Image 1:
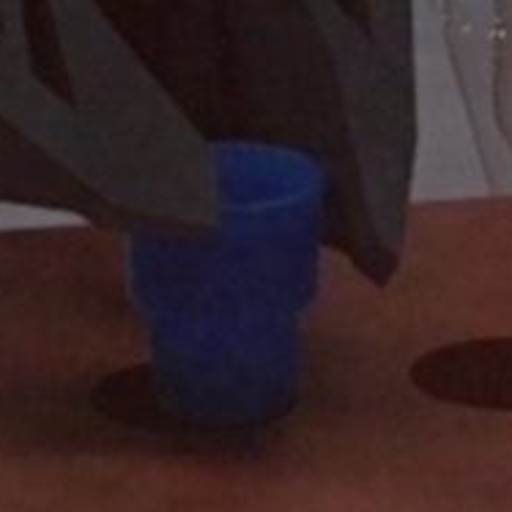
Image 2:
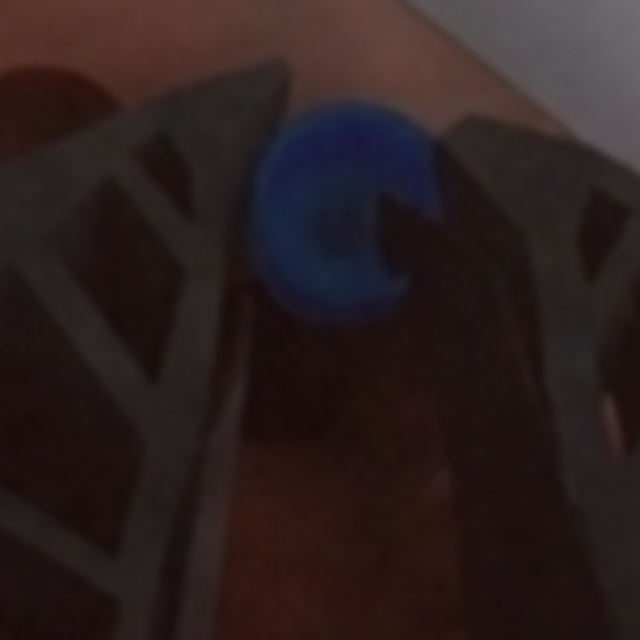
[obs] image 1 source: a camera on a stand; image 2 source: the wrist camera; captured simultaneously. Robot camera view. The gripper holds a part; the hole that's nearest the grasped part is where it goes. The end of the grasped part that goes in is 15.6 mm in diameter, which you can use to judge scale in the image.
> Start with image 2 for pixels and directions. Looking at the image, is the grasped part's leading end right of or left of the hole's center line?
Right

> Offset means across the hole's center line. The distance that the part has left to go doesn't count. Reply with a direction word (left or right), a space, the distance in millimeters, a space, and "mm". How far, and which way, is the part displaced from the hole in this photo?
right 4.2 mm

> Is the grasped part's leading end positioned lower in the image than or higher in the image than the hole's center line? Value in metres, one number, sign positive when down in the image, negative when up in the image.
-0.0072

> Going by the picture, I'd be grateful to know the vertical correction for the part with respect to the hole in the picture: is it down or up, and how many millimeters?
Down, 7.2 mm

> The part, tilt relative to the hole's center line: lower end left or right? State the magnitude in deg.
Left, 0.4 degrees

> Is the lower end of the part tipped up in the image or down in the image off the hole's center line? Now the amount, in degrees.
Down, 0.5 degrees
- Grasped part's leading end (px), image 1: (224, 403)
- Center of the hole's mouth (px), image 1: (194, 395)
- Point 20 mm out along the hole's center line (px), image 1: (192, 164)
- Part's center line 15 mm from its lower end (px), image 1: (224, 229)
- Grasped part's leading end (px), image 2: (325, 261)
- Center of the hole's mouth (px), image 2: (272, 346)
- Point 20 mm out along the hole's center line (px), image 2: (296, 296)
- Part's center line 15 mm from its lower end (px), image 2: (349, 216)
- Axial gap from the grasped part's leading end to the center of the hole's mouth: 0.0023 m
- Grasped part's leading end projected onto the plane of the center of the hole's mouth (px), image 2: (322, 267)
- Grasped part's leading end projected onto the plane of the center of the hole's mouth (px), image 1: (225, 430)
